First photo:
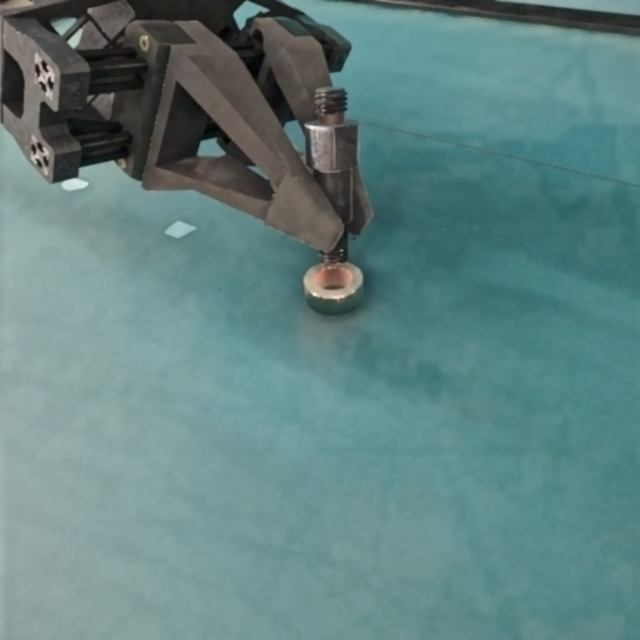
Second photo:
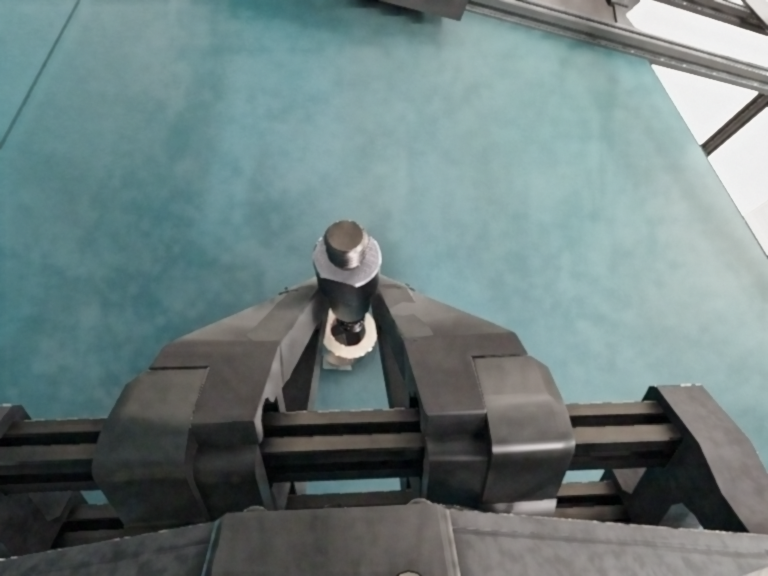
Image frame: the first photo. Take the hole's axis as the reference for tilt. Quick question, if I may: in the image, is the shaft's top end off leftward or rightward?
It is off 3° rightward.
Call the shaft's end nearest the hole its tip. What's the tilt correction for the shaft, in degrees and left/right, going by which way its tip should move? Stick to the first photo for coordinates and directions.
3° right
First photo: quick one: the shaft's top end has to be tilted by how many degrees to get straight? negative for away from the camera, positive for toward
+14°
